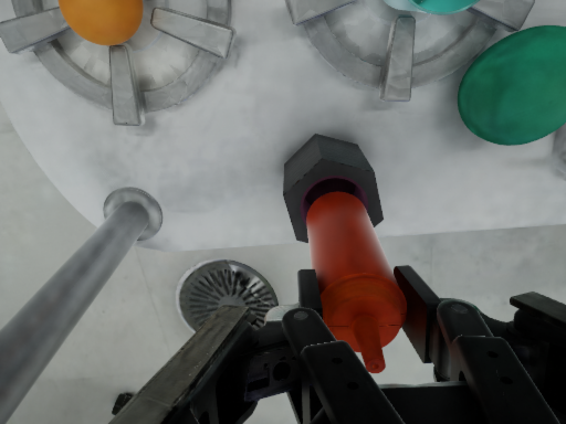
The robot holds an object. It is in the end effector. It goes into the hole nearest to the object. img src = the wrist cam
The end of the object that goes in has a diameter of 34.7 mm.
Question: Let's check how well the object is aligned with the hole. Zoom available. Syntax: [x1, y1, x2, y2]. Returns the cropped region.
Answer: [210, 120, 460, 370]
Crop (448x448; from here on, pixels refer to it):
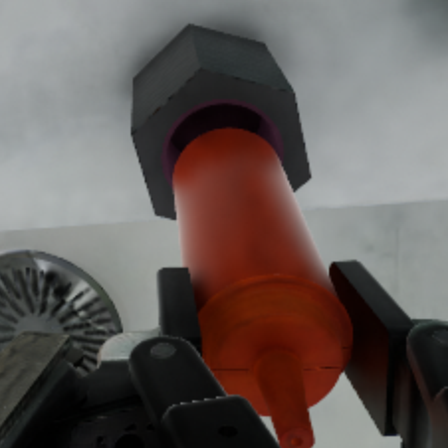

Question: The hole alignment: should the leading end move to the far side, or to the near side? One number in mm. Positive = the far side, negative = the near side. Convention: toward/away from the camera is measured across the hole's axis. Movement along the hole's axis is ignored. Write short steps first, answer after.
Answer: Leading end at [226, 177], hole at [222, 156]
Gap along the axis ≈ 7.3 mm
Pushed straight in, it lands at [224, 168]
Its miss has a component of 11.4 px to the far side
Scale that way ≈ 2.77 px/mm
Offset = 11.4 / 2.77 = 4.1 mm
Answer: -4.1

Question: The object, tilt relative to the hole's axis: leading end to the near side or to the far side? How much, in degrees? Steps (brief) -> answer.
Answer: If it were straight, the object would be seen about 26° from end-on
It's seen about 26° from end-on
Its back end leans 26 - 26 = 0°
Answer: 0 deg
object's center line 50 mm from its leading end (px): [248, 259]
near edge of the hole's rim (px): [209, 105]
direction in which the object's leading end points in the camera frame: [0.01, -0.41, 0.91]
